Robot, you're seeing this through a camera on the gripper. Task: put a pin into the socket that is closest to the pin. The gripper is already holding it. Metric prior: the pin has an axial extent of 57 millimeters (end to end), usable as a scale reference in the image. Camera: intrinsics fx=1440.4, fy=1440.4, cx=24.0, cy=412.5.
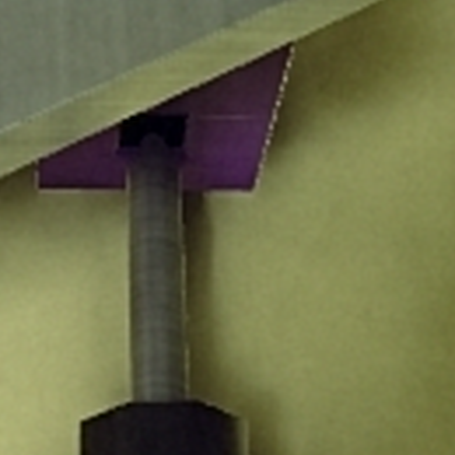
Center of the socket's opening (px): [153, 134]
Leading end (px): [152, 137]
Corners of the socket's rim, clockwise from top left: [121, 115], [188, 116], [183, 153], [119, 152]
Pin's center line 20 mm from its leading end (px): [157, 332]
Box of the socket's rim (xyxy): [119, 115, 188, 153]
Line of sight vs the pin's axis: 57°
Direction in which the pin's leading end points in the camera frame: [0.01, -0.93, 0.38]
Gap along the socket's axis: 1.6 mm
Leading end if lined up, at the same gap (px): [153, 149]
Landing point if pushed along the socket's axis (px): [152, 123]
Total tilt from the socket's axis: 1°
